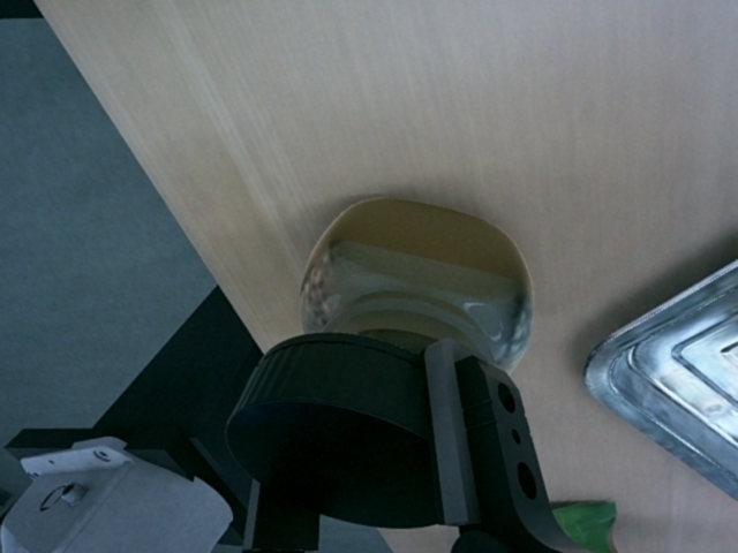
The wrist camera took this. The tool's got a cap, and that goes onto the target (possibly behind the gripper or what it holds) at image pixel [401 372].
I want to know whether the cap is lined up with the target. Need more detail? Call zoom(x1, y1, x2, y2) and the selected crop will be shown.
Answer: zoom(140, 93, 600, 553)
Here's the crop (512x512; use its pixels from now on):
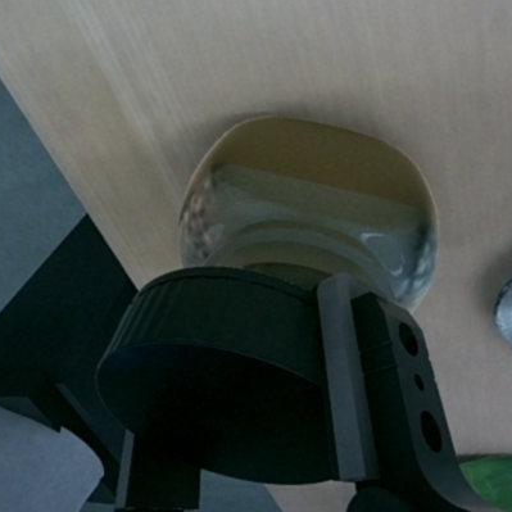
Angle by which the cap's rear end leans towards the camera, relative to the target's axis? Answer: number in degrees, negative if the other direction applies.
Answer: -5
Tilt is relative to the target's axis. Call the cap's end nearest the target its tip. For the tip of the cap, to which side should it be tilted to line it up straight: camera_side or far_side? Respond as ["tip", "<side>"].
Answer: ["tip", "far_side"]
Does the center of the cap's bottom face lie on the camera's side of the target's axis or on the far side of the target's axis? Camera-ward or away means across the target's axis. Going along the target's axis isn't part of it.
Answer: camera's side
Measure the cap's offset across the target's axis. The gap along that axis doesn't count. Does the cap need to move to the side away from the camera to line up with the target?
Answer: Yes
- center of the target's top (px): [292, 311]
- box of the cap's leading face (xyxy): [130, 265, 369, 413]
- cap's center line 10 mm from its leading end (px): [235, 386]
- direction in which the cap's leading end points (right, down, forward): [0.21, -0.62, 0.76]
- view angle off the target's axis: 48°
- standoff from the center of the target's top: 22.3 mm
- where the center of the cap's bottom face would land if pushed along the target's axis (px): [259, 290]
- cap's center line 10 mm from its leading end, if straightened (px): [236, 384]
